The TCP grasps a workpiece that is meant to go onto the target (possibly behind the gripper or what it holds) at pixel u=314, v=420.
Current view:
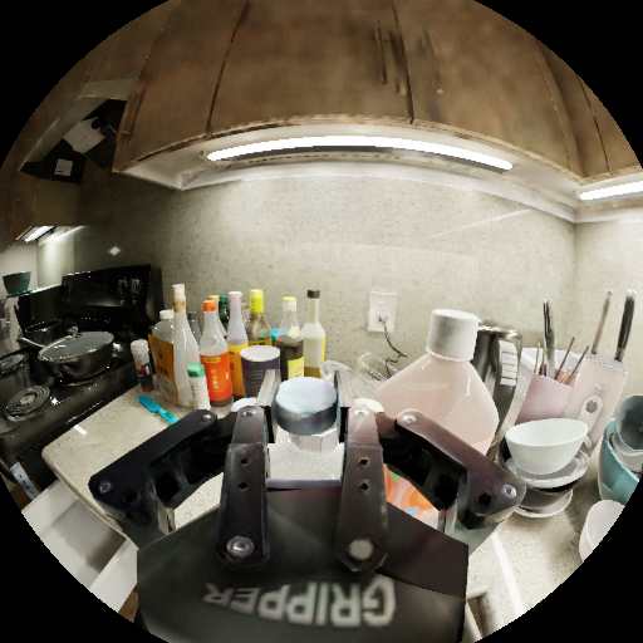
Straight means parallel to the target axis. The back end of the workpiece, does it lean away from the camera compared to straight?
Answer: No
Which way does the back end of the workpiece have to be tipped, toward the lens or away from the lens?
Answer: Away from the lens
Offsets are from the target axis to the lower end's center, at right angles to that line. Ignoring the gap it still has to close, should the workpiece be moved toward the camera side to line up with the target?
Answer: Yes
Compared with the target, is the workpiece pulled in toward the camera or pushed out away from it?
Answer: Pushed out
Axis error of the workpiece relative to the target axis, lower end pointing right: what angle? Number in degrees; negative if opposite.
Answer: 0
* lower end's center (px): (305, 414)
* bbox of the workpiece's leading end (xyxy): [274, 396, 336, 436]
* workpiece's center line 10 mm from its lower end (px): (305, 399)
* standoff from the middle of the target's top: 0.2 cm
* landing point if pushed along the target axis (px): (305, 418)
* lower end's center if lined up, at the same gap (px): (314, 417)
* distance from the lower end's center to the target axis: 0.5 cm
